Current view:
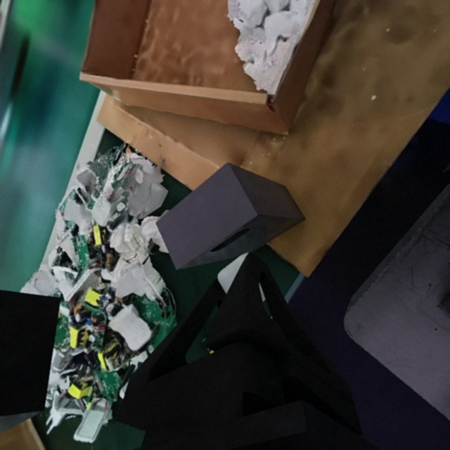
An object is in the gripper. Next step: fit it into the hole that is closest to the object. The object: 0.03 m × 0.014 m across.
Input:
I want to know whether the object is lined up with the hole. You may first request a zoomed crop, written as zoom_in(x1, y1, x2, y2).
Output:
zoom_in(170, 190, 270, 290)
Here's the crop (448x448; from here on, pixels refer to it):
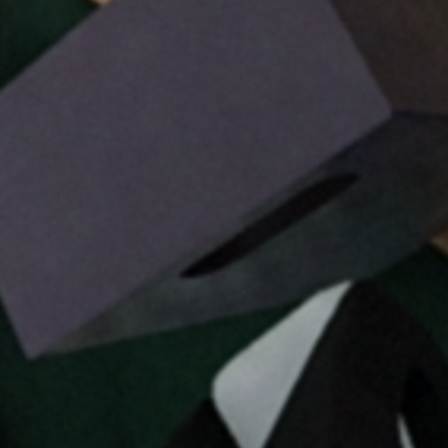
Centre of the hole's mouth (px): [268, 227]
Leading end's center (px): [280, 325]
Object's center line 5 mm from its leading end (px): [298, 355]
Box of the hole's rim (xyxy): [179, 173, 360, 278]
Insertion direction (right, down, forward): [-0.45, -0.85, 0.26]
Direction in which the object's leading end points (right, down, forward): [-0.52, -0.81, 0.26]
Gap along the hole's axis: 13.7 mm
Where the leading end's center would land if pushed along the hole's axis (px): [237, 242]
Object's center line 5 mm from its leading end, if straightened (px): [295, 356]
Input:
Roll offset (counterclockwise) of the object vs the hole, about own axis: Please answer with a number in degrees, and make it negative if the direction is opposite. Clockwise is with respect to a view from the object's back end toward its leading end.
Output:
8
